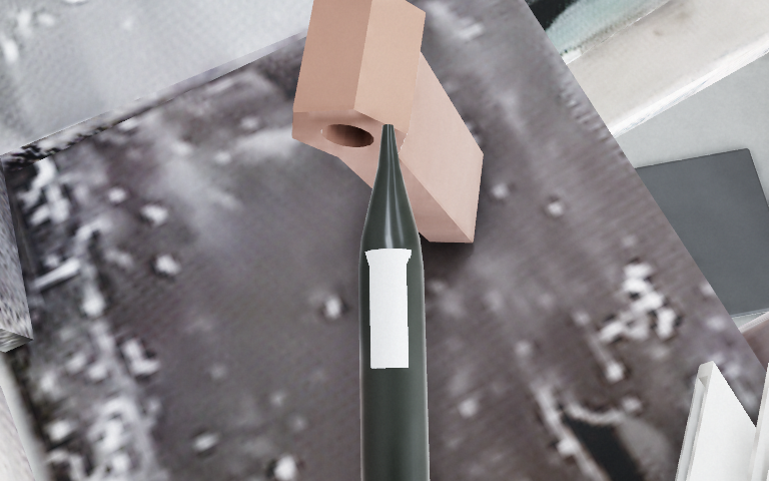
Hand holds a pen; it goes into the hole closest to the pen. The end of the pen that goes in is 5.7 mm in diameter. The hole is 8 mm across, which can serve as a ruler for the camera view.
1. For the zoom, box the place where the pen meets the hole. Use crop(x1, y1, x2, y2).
crop(200, 0, 560, 360)
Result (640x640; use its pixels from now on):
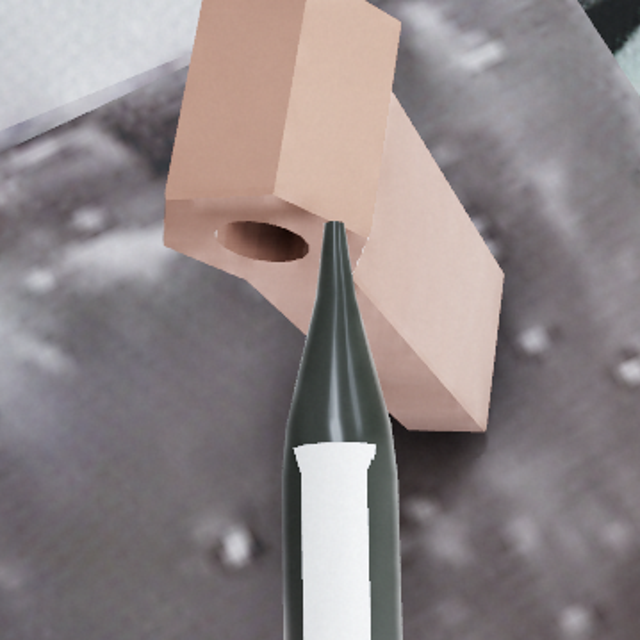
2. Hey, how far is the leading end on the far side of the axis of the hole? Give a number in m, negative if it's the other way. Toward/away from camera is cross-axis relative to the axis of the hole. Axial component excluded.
-0.0091
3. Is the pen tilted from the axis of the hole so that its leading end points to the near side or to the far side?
Near side
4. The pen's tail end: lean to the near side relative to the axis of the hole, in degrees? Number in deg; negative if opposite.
-4.6
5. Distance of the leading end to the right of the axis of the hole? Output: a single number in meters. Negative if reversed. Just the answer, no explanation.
0.0055
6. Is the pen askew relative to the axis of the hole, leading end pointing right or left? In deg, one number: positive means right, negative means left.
-9.6
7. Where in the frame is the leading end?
(334, 224)
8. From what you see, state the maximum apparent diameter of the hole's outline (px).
97 px
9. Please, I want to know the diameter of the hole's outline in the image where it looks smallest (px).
38 px
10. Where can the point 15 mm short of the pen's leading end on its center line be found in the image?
(338, 413)
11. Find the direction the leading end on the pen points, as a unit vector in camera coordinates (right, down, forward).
[-0.02, -0.98, 0.18]
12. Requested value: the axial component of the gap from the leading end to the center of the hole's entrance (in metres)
0.0014 m
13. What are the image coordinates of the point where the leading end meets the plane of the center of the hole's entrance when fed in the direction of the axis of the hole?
(336, 208)
